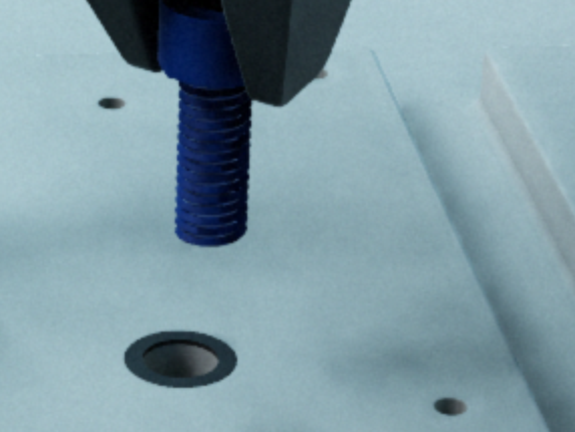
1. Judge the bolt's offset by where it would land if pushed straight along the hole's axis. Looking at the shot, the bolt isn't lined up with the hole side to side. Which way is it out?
Right
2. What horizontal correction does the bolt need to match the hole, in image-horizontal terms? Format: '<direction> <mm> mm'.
left 3.0 mm
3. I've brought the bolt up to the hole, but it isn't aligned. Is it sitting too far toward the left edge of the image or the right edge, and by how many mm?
The right edge, 3.0 mm
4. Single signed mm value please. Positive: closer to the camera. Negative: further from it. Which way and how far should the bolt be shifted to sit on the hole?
-2.5
